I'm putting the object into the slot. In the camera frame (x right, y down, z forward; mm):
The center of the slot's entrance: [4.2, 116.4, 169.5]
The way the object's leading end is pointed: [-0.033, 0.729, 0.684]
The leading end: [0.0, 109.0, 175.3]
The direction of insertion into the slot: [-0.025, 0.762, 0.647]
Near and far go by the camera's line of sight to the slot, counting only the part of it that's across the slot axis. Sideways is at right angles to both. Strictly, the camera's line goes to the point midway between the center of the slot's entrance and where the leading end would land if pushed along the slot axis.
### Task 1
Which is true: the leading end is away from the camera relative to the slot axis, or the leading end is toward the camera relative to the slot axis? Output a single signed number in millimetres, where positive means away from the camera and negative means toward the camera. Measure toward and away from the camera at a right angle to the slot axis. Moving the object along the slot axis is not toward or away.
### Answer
8.7
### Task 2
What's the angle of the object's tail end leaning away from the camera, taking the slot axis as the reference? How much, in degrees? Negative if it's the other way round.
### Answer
-3
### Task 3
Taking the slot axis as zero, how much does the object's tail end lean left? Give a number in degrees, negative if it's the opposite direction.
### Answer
-1
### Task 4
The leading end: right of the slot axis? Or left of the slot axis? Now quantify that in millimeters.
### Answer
5.3 mm left
